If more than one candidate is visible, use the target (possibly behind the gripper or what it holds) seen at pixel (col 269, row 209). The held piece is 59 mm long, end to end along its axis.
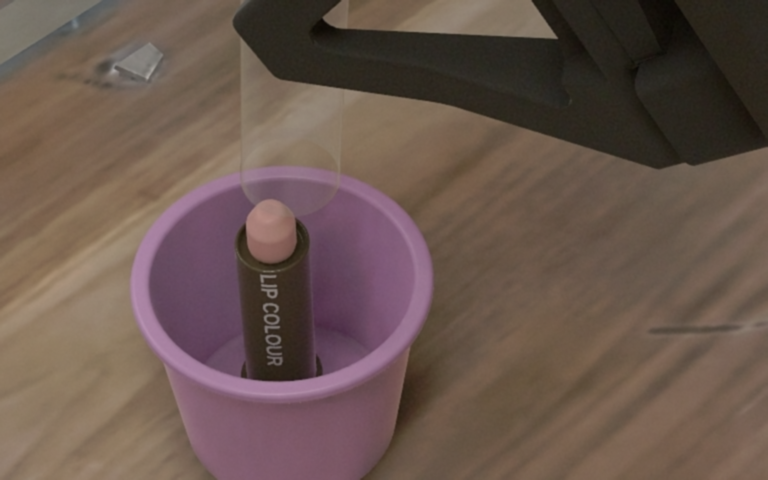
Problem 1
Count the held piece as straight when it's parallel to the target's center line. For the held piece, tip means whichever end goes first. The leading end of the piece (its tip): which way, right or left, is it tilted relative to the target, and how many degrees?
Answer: Left, 3°
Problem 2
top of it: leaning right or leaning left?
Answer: right
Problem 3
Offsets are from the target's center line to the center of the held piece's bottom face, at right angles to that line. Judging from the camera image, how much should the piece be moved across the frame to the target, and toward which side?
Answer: 4 mm toward the left
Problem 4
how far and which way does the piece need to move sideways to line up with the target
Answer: 4 mm left
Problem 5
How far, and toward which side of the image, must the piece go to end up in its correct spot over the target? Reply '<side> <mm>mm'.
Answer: left 4mm
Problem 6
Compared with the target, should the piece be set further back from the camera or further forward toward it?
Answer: Further back
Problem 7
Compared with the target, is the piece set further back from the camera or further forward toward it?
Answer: Further forward
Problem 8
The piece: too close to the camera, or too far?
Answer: Too close
